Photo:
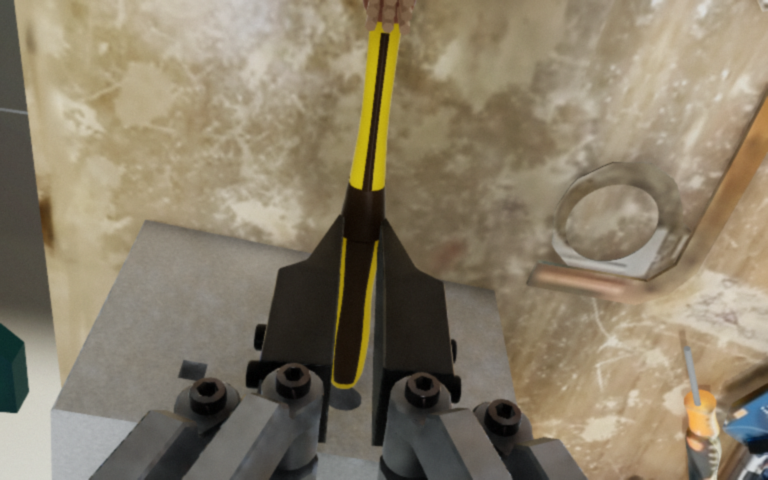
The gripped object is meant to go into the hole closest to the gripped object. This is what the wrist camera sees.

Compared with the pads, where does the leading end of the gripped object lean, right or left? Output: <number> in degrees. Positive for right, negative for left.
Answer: -0.1
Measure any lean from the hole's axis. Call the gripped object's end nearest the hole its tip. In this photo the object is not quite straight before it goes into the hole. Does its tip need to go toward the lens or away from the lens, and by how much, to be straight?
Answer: Toward the lens, 9.0°
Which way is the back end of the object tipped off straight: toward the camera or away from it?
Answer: The back end is tipped toward the camera.
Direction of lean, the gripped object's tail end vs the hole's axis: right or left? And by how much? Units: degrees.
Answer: Left, 6.4 deg
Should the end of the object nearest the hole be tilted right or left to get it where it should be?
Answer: left
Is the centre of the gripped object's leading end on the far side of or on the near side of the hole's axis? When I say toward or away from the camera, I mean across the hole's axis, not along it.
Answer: Far side
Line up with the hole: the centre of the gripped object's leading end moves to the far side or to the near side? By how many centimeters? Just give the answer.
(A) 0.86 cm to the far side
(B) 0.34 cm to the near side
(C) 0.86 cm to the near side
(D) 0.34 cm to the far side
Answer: B
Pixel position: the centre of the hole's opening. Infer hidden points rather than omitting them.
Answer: (341, 396)
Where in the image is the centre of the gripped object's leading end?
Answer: (342, 385)
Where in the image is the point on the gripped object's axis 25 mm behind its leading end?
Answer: (349, 333)
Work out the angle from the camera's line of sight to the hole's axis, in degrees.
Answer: 43.4 deg
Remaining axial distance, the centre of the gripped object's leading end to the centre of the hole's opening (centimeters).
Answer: 0.13 cm
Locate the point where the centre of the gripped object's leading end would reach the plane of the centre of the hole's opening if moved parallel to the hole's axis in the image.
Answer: (342, 388)
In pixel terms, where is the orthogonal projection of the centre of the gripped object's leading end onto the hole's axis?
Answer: (342, 394)
